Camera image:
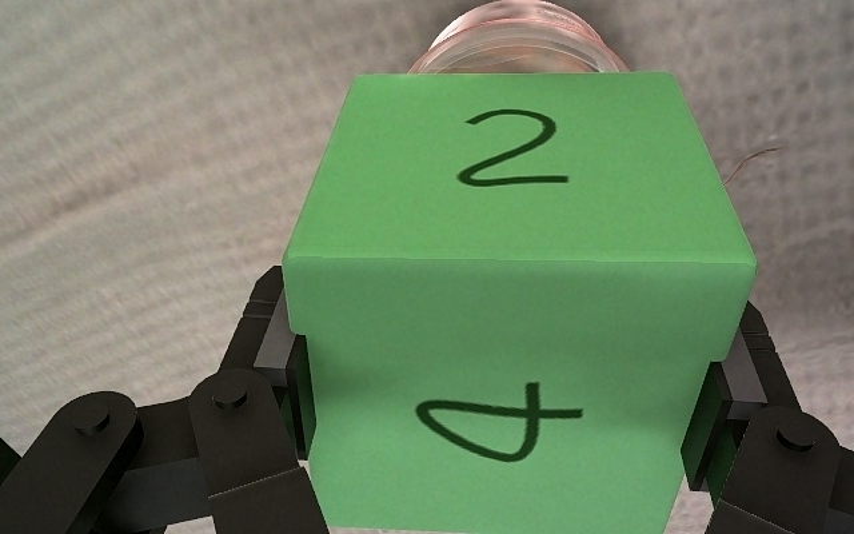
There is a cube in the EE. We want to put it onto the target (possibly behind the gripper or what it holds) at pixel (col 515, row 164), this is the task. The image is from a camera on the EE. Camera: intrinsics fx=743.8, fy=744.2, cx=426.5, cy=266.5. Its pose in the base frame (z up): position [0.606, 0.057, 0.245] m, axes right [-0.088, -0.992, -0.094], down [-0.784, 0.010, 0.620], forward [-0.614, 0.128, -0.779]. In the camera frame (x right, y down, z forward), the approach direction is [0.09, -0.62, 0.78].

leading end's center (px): (499, 208)
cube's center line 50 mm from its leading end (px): (497, 348)
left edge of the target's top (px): (385, 163)
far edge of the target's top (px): (512, 266)
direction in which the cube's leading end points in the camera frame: [0.08, -0.61, 0.79]
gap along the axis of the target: 46 mm
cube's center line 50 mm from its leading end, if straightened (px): (494, 350)
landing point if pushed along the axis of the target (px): (502, 120)
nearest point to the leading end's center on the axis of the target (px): (514, 255)

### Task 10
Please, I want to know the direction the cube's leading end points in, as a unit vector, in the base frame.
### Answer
[-0.01, 0.01, -1.00]

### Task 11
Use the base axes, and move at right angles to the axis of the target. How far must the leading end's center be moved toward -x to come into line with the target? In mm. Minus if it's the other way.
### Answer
+15

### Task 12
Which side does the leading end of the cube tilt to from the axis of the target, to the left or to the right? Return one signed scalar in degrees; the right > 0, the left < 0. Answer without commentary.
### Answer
-1

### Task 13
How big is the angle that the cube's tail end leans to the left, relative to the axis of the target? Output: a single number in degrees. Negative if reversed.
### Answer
-1

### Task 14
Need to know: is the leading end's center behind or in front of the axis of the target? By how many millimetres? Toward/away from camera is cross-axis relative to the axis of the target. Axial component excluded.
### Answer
in front, 15 mm

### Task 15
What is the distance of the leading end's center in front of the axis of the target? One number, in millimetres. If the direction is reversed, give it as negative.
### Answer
+15

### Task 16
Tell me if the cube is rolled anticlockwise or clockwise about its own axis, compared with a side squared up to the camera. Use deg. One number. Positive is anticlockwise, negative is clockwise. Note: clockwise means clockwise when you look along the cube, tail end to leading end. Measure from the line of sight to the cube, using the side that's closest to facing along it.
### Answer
-3

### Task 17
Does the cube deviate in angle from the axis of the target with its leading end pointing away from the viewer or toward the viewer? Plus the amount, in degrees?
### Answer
away, 1 degree
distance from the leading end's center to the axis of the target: 15 mm
